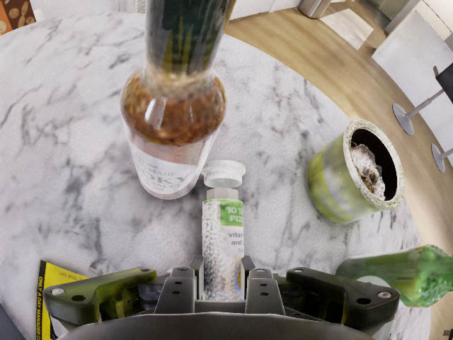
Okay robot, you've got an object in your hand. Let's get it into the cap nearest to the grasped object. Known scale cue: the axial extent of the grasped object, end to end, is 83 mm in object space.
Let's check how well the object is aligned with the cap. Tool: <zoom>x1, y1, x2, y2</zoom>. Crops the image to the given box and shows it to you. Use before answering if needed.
<zoom>140, 170, 300, 330</zoom>
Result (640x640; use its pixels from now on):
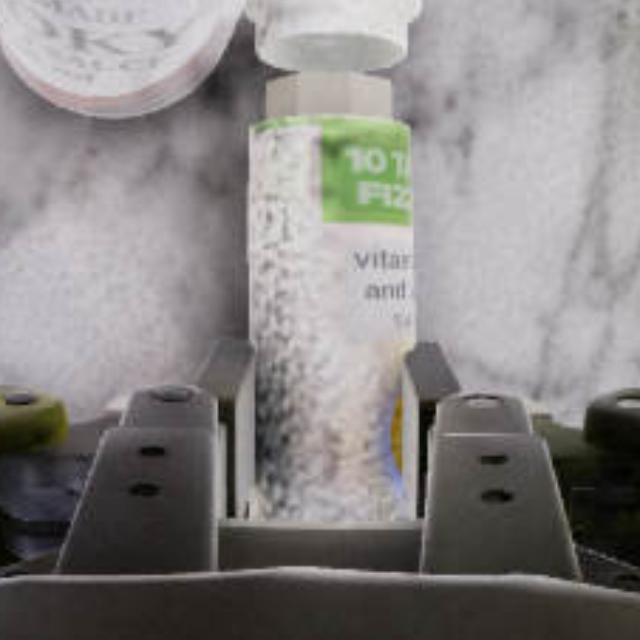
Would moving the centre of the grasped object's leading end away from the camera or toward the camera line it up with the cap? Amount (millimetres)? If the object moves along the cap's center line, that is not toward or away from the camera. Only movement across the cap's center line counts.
Away, 2.6 mm
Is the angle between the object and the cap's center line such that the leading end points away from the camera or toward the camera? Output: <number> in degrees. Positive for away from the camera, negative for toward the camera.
-1
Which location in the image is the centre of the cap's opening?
(331, 54)
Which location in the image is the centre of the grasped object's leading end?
(330, 86)
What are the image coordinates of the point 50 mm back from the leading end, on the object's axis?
(330, 363)
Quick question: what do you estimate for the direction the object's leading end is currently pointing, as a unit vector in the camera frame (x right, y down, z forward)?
[-0.01, -0.94, 0.33]
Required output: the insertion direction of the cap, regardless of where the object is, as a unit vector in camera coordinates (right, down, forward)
[0.00, -0.94, 0.35]
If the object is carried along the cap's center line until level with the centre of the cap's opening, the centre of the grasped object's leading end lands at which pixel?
(330, 50)
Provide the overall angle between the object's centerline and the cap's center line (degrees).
1°
